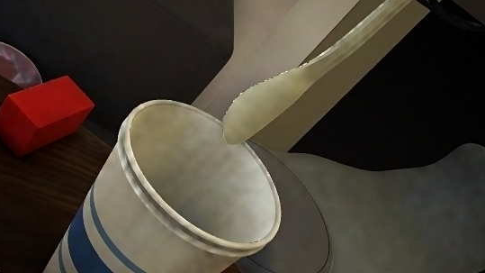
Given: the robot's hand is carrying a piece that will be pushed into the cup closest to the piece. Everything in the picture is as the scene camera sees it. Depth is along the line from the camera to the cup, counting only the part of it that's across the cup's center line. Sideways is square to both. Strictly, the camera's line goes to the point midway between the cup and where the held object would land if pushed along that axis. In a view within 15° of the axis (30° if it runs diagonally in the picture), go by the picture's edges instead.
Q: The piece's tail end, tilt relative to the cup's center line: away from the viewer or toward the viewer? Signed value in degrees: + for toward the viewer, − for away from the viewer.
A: -20

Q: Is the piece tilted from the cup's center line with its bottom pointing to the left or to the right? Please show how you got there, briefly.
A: Bottom at (227, 142)
50 mm back along its center line: (315, 70)
If it were straight, that would be at (299, 64)
The difference has a component of 16.2 px to the right
At about 2.38 px/mm, that's 16.2 / 2.38 = 6.8 mm
Its tail end leans asin(6.8 / 50) = 8° that way, so its bottom points to the left
Answer: left

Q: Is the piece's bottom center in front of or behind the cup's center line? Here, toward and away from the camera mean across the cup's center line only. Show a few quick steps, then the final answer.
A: Bottom at (227, 142), cup at (207, 168)
Gap along the axis ≈ 19.5 mm
Pushed straight in, it lands at (202, 169)
Its miss has a component of 4.3 px toward the viewer
Scale that way ≈ 1.16 px/mm
Offset = 4.3 / 1.16 = 3.7 mm
Answer: in front
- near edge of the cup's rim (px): (170, 208)
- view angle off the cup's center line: 58°
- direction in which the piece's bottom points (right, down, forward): [-0.76, 0.62, 0.20]
